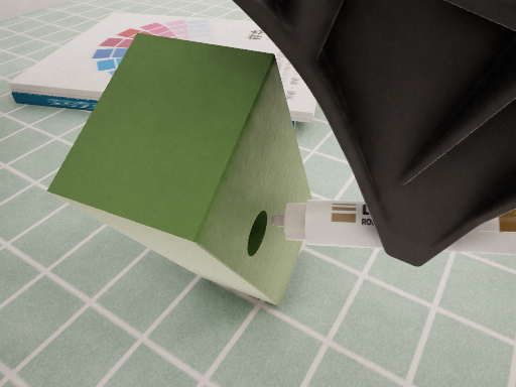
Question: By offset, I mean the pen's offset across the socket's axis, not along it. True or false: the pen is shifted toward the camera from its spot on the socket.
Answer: False
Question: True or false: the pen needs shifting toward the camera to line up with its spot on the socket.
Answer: True
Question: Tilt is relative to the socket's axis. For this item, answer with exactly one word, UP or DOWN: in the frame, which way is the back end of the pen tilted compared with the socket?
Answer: UP
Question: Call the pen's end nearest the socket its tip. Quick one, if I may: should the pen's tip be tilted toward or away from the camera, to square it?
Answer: Away
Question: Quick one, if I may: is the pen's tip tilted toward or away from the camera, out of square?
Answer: Toward
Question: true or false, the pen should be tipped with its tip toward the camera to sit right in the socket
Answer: false
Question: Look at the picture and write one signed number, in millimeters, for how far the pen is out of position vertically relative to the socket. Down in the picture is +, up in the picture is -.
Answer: -6 mm
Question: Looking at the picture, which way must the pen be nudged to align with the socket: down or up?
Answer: Down
